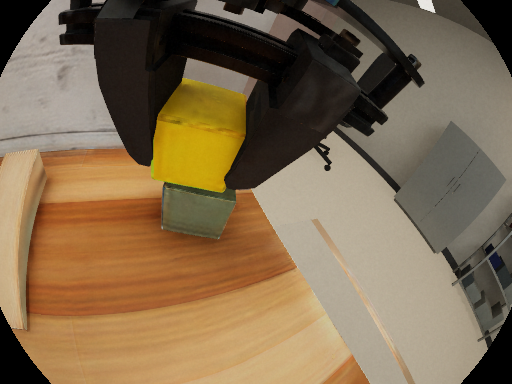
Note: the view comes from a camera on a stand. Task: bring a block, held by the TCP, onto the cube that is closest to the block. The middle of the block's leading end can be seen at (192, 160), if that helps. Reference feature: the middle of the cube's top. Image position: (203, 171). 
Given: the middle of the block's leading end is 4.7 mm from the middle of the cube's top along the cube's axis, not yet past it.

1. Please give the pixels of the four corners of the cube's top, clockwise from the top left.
(177, 146), (235, 160), (237, 202), (161, 186)
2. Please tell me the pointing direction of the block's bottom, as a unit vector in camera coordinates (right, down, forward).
[-0.40, 0.55, 0.73]
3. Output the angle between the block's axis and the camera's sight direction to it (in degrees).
44°
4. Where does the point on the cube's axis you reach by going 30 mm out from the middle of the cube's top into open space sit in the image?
(223, 108)
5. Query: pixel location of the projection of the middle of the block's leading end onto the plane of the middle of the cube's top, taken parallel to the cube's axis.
(190, 168)
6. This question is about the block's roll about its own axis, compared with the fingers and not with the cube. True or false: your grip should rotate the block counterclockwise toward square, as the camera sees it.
False
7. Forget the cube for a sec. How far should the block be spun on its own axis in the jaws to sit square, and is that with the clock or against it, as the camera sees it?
2 degrees with the clock
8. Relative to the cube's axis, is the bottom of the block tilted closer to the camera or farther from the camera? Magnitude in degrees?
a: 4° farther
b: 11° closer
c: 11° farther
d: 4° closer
c
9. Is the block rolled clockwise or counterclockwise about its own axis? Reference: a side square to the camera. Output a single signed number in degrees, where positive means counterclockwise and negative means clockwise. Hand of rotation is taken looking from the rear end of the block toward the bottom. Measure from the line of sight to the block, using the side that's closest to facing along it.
1
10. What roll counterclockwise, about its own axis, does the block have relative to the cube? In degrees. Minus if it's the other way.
2
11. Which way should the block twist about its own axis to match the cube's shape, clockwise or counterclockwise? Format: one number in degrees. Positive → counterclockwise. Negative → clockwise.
-2
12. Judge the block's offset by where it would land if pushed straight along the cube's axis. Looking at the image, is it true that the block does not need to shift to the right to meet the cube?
No
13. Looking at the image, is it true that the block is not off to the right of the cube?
Yes
